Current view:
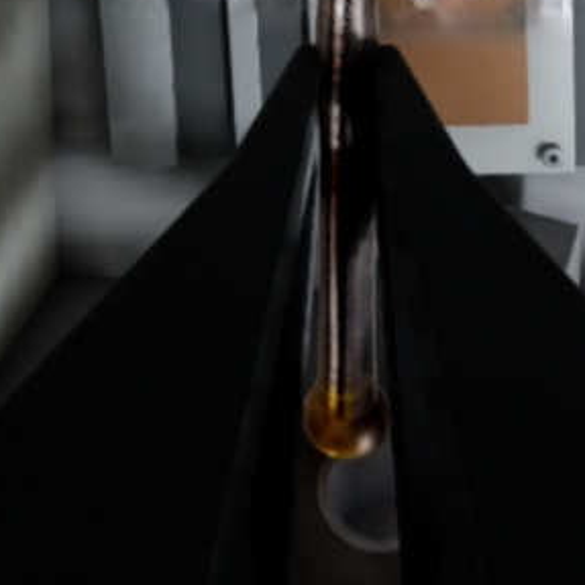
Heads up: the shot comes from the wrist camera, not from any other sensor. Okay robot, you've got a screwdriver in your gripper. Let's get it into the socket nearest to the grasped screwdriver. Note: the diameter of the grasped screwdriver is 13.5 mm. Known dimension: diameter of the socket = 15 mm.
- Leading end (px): [346, 426]
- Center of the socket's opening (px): [376, 487]
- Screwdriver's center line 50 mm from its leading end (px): [347, 121]
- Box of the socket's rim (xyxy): [327, 441, 426, 539]
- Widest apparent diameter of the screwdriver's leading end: 86 px
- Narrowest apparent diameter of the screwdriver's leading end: 78 px
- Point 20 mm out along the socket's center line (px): [377, 365]
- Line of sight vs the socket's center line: 42.6°
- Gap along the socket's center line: 6 mm
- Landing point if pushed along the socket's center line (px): [346, 460]
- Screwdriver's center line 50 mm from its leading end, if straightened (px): [346, 121]
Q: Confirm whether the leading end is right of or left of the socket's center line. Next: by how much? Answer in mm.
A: Left, 5 mm
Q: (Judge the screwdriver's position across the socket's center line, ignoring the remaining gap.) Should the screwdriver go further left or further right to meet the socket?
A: right
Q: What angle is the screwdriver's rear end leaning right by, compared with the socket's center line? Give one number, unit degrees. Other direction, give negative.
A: 0.0
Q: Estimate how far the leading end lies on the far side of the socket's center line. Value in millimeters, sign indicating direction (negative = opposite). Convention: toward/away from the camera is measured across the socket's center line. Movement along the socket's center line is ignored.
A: +4
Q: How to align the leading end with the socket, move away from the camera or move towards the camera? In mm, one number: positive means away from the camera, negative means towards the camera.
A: -4
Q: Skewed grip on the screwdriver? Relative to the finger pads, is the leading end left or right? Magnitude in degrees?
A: Right, 0.1°
